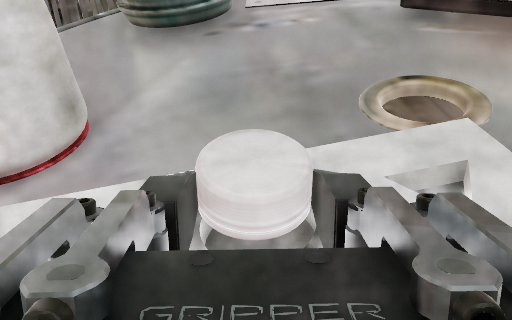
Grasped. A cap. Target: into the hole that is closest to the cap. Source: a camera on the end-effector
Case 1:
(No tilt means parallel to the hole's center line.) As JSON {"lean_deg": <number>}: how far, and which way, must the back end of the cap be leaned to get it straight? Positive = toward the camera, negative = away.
{"lean_deg": -4}

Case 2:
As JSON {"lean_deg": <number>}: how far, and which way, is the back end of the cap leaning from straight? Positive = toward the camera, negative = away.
{"lean_deg": 4}

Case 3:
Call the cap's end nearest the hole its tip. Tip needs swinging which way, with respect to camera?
Toward the camera.

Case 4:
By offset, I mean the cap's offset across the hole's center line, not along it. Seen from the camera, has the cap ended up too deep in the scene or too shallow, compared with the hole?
Too deep

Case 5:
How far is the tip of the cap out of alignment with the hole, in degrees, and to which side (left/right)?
5 degrees, left

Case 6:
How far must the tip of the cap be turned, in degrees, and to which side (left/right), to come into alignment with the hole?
5 degrees, right
